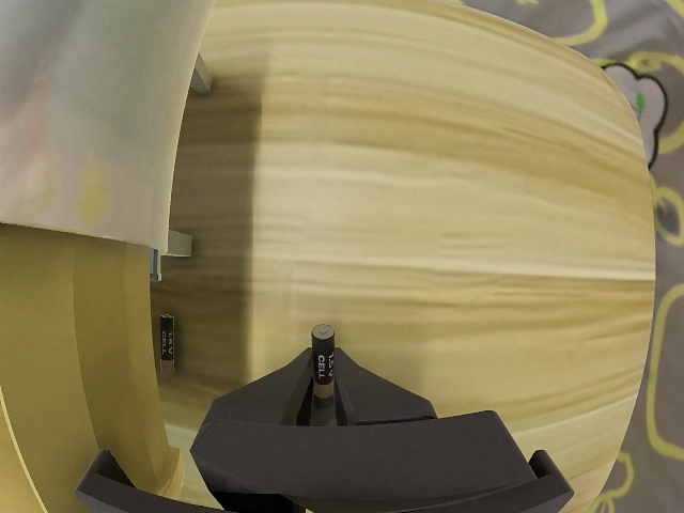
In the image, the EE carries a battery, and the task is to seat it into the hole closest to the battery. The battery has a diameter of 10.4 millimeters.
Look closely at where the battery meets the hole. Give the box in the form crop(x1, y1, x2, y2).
crop(260, 340, 370, 450)
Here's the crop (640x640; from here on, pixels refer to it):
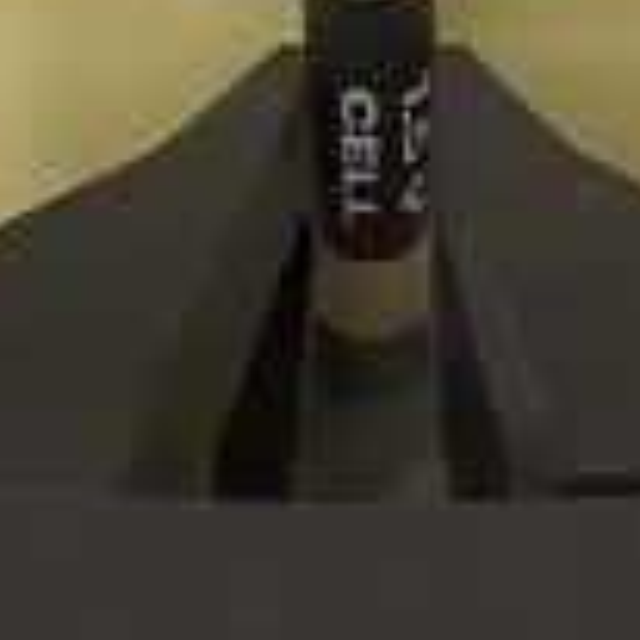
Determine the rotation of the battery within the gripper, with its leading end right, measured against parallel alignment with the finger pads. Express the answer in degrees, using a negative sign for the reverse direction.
-1
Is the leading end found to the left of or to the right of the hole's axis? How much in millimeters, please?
Right, 0.3 mm
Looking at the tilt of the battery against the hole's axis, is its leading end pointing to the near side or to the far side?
Far side
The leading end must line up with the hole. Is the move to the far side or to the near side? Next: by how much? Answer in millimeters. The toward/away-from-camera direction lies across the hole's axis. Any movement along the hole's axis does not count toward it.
Near side, 3.6 mm
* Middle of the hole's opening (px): (368, 349)
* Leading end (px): (371, 297)
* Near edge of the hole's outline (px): (368, 400)
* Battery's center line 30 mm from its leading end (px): (369, 75)
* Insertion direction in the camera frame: [-0.04, 0.91, 0.40]
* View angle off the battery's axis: 36°
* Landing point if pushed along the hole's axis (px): (371, 319)
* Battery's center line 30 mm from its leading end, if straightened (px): (371, 55)
